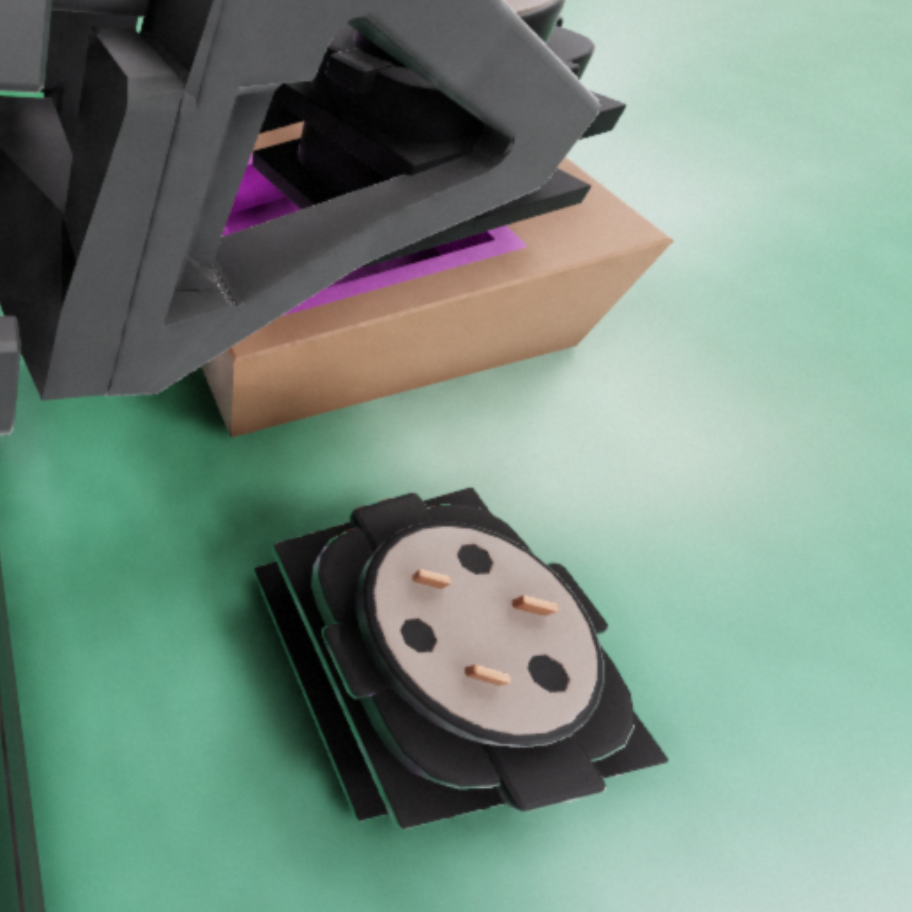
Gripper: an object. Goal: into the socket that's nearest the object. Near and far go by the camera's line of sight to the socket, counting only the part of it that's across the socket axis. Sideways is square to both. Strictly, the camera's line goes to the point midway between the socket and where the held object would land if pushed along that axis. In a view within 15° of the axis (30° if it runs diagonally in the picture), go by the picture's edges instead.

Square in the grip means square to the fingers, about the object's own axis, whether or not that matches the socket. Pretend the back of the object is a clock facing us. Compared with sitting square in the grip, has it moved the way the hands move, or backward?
It has moved backward, 6°.

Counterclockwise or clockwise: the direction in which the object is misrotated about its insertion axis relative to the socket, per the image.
counterclockwise

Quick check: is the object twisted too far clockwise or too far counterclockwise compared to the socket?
counterclockwise

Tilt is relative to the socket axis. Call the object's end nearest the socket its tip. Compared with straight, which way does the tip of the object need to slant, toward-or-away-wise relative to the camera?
Away from the camera

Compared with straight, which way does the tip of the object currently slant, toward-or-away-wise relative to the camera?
Toward the camera

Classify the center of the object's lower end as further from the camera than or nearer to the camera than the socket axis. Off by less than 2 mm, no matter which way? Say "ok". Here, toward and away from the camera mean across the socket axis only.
ok
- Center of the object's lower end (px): (397,182)
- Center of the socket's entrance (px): (330,206)
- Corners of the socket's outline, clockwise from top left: (200,179), (380,124), (495,240), (269,304)
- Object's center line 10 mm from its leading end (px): (412,137)
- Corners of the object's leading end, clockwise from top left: (250,165), (422,117), (582,203), (364,268)
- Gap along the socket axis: 9.4 mm
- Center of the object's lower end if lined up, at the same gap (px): (337,173)
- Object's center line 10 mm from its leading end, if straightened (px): (411,142)
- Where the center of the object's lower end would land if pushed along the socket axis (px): (387,215)
